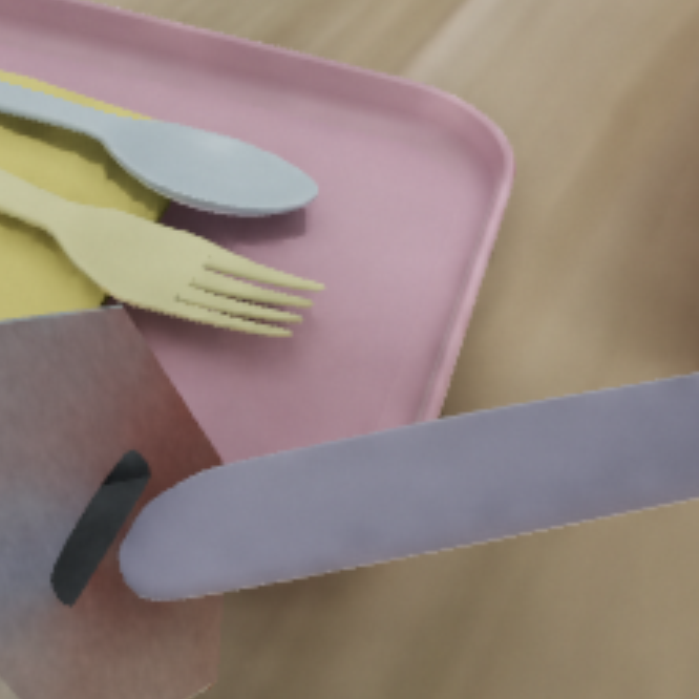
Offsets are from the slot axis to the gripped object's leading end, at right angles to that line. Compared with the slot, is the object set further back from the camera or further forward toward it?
Further back
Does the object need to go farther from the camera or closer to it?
Closer to the camera, by 1.3 mm.
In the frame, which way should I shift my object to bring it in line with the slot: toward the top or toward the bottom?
top
